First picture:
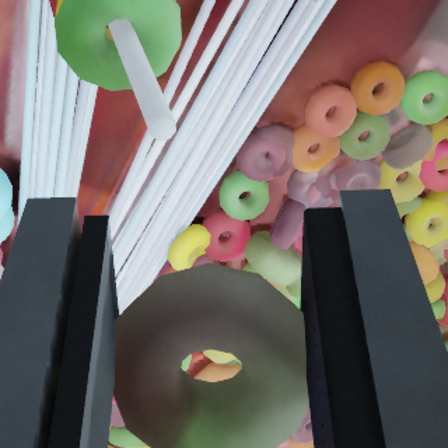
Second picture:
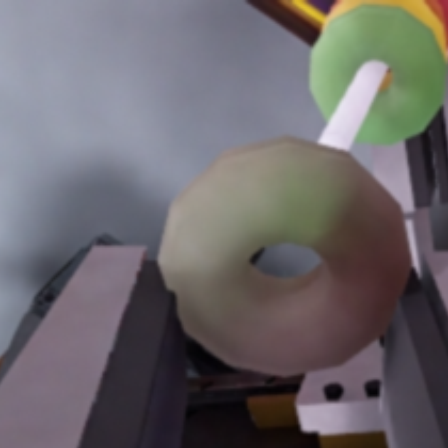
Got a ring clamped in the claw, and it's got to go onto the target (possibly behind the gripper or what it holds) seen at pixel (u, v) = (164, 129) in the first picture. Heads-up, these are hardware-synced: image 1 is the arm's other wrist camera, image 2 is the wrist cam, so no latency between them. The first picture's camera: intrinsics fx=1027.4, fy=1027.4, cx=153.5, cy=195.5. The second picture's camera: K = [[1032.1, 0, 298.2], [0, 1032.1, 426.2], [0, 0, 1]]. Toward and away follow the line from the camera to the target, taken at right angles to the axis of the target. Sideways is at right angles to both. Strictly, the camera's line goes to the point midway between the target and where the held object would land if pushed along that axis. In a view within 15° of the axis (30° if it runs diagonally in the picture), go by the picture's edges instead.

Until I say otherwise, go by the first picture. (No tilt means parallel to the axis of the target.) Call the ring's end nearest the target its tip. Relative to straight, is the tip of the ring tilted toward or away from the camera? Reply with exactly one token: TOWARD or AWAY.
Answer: AWAY
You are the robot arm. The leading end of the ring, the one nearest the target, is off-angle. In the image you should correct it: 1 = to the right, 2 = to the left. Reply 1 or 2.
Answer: 2
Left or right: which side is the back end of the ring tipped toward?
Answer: Left
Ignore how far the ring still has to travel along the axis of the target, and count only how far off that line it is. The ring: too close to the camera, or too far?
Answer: Too far
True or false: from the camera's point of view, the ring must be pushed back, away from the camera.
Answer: False
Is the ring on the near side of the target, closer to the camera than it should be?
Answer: No
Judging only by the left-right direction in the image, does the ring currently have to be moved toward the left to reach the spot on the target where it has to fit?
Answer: No
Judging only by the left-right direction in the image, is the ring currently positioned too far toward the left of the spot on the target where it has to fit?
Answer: Yes
